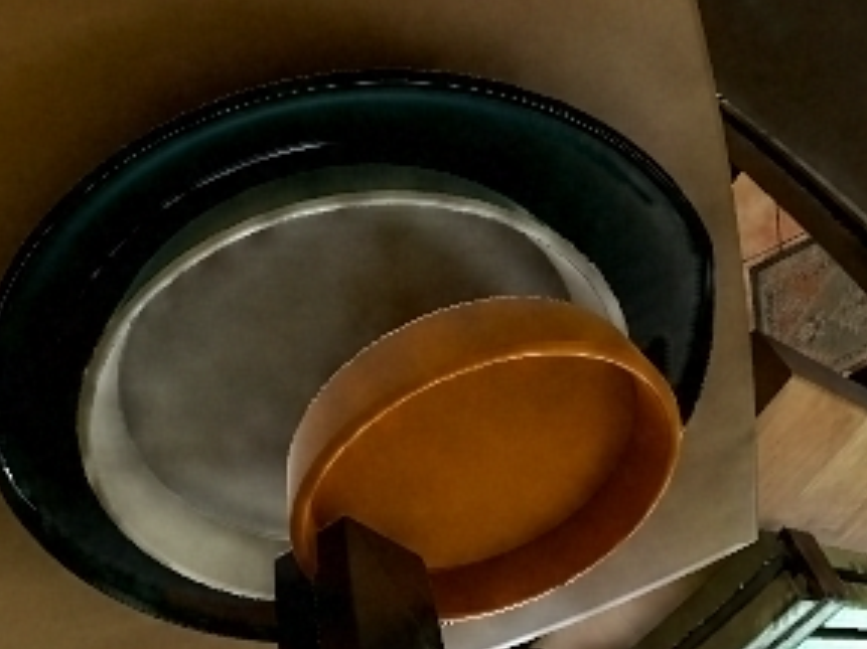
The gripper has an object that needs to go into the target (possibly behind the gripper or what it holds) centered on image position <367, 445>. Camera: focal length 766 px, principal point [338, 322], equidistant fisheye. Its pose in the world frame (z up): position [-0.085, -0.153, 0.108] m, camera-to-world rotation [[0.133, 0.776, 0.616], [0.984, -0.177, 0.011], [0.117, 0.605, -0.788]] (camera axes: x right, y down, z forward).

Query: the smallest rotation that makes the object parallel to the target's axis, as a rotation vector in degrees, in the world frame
[3, 1, 0]
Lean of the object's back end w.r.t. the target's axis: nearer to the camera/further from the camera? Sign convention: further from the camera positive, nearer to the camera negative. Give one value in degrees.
-1
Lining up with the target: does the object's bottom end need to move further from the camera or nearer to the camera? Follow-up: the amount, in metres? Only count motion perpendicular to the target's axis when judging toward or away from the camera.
0.003 m further
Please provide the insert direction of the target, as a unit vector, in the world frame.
[0.00, 0.00, -1.00]
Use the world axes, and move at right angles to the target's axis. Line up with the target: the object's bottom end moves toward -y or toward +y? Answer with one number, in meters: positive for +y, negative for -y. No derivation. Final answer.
-0.016
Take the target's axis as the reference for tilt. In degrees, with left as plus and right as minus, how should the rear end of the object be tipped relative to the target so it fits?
+3°
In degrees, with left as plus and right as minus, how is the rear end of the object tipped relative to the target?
-3°
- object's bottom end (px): [474, 452]
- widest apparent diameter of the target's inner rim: 532 px
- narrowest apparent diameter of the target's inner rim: 376 px
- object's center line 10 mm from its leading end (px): [494, 499]
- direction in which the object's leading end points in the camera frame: [-0.17, -0.57, 0.80]
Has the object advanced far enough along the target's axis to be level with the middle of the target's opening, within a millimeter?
no
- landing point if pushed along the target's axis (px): [459, 406]
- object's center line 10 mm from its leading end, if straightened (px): [490, 501]
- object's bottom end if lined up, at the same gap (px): [376, 492]
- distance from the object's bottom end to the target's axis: 0.017 m
